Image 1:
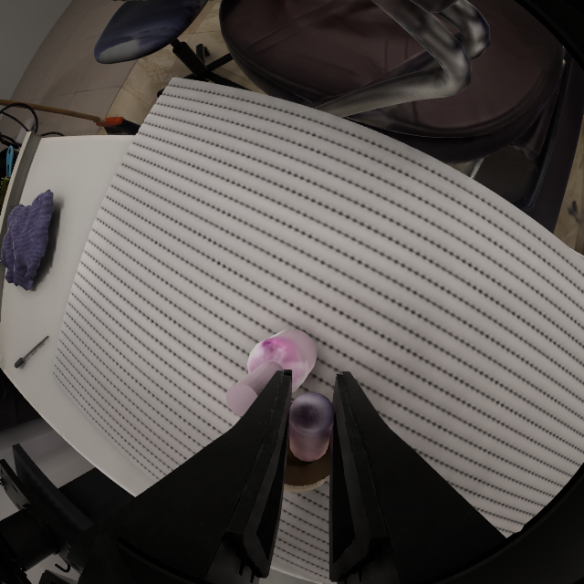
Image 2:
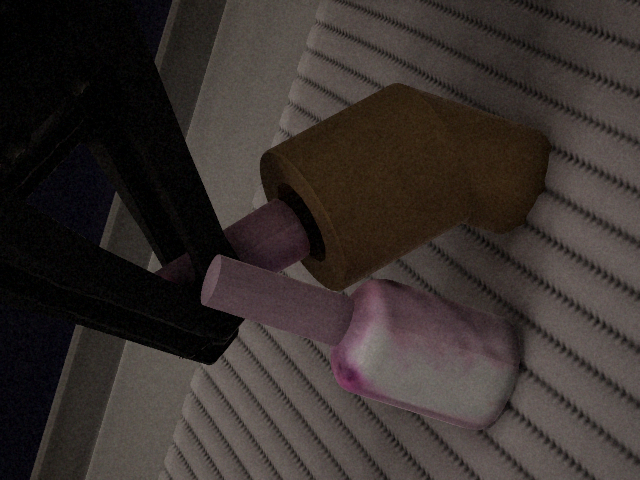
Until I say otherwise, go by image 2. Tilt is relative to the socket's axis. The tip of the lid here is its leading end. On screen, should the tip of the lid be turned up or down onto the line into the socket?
down
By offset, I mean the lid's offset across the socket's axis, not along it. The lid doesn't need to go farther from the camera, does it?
No, it doesn't.
